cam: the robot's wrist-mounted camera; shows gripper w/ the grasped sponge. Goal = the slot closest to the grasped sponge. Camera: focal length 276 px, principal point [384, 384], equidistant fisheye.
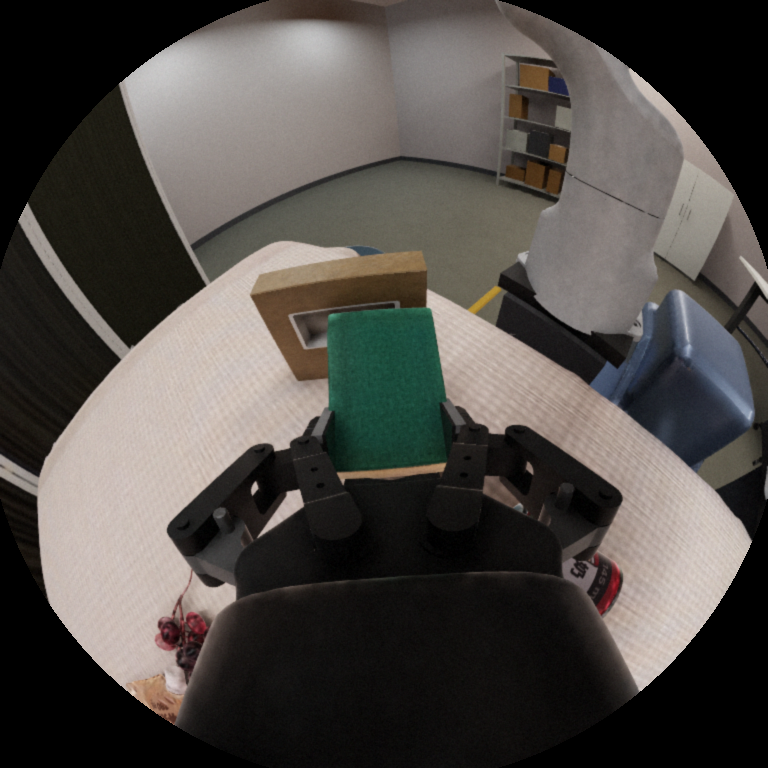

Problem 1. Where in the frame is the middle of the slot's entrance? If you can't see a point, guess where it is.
[346, 326]

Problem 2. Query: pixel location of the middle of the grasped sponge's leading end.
[380, 322]

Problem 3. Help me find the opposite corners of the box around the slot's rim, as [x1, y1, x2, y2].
[292, 302, 398, 348]

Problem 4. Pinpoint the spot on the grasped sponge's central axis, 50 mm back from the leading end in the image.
[385, 390]

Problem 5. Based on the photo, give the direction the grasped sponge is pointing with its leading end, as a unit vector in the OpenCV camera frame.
[-0.07, -0.91, 0.41]

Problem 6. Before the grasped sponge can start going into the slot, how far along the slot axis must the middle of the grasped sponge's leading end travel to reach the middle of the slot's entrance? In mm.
3 mm

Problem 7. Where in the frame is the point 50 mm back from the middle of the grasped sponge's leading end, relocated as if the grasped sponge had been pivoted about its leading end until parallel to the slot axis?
[383, 383]

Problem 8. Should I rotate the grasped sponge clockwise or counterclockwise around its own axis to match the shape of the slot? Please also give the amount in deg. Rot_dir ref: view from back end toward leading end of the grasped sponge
Counterclockwise, 3°

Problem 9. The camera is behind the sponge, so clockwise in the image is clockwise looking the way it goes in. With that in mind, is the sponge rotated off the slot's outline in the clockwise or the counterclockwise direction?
It's rotated off in the clockwise direction.

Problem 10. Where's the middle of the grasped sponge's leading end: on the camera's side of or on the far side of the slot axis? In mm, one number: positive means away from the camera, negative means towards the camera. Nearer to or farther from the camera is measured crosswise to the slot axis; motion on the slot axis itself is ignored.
-8

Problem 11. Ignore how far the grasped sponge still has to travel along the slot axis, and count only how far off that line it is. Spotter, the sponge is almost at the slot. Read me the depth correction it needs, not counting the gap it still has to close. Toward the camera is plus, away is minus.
-8 mm

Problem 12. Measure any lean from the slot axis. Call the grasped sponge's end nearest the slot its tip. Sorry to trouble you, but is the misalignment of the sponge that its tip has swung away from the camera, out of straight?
No

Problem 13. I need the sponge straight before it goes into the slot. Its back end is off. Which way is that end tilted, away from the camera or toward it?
Away from the camera.

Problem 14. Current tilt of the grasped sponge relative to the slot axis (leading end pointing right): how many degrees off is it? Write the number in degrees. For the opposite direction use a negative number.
-2
